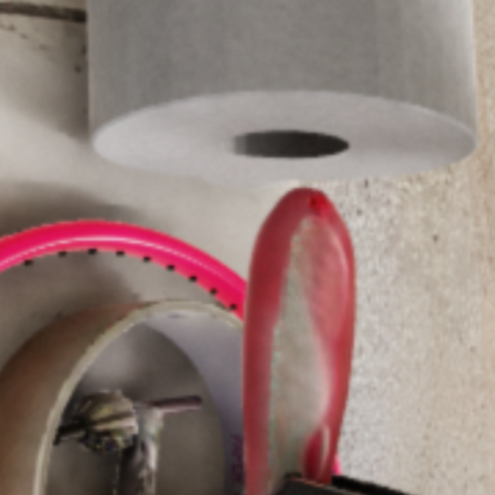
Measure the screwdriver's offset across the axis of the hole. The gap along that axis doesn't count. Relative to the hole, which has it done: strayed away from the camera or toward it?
toward

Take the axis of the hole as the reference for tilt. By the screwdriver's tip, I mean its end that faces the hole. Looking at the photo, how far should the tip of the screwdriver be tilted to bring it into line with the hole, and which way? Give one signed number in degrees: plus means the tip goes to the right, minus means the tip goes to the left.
-4°

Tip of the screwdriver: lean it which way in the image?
Left

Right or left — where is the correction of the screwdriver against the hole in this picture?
Left

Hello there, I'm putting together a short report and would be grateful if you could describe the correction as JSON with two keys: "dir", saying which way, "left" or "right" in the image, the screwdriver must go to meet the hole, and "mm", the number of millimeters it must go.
{"dir": "left", "mm": 4.0}
